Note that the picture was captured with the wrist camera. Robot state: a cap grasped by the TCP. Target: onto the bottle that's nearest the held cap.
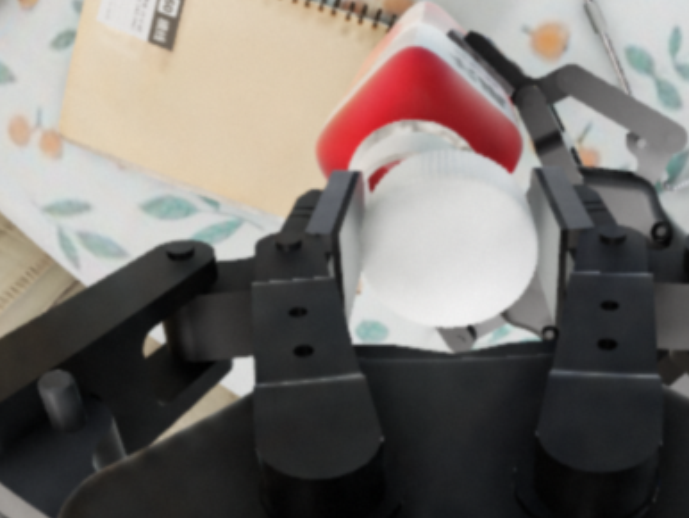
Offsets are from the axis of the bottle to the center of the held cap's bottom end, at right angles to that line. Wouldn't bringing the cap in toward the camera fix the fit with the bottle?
No

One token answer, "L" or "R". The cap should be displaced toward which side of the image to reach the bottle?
L

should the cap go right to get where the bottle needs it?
no

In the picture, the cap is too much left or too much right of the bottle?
Too much right
